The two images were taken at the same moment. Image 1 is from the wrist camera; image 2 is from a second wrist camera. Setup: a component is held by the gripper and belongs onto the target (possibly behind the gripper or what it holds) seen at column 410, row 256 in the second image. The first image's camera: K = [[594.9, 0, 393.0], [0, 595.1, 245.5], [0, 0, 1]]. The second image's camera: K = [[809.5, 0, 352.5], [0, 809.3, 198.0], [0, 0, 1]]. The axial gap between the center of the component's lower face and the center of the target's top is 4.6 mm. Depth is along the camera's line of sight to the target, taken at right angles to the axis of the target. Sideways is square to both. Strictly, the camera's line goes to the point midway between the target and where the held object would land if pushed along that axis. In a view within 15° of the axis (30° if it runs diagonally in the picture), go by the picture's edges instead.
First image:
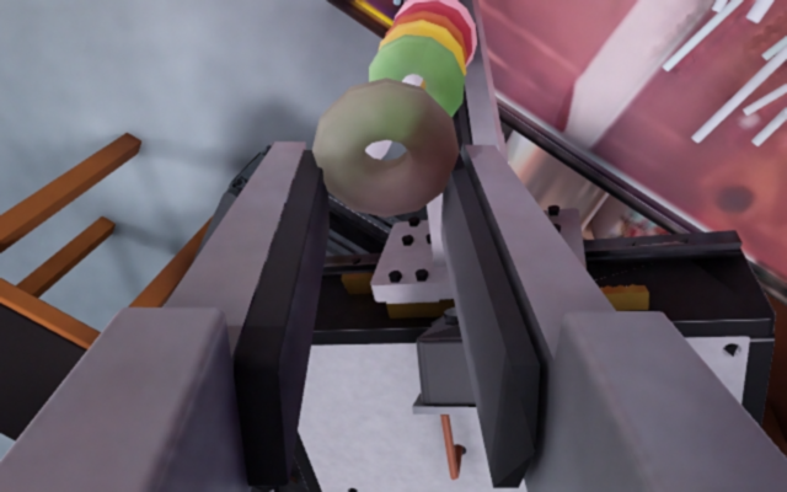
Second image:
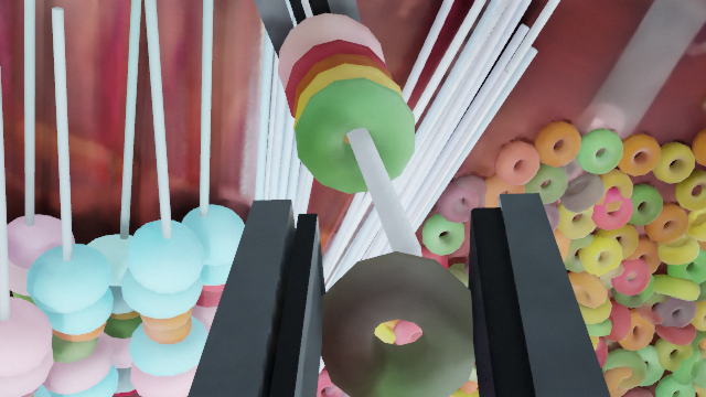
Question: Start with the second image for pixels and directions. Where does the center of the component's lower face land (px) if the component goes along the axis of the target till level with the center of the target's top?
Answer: (389, 291)
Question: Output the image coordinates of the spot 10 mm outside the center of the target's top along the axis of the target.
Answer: (433, 308)
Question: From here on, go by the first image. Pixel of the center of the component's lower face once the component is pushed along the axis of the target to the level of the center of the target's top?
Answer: (393, 121)
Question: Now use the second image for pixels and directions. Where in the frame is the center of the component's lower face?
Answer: (398, 314)
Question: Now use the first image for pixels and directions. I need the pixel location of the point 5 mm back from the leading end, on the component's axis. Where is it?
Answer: (386, 155)
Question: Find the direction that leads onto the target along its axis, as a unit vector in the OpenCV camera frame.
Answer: [0.21, -0.53, 0.82]
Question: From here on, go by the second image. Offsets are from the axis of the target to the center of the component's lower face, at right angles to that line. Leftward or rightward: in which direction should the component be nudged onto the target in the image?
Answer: Rightward
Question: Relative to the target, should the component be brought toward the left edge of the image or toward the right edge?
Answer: It should be brought toward the right edge.
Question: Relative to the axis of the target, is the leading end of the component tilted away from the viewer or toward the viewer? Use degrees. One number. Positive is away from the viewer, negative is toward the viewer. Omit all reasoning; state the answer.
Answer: 12
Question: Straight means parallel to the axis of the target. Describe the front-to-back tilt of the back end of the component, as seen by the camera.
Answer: Leaning toward the camera
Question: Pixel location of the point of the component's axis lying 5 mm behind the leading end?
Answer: (398, 338)
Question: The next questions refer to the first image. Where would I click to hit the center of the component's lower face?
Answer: (385, 134)
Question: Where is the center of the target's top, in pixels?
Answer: (374, 150)
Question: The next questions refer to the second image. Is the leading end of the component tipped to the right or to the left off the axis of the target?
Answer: Right
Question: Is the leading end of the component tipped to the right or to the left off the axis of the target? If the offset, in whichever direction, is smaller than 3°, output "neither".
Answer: Right
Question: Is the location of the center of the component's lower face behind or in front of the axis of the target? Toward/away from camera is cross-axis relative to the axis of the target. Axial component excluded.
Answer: Behind
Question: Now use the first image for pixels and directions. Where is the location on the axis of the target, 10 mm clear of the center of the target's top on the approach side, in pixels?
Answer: (356, 181)
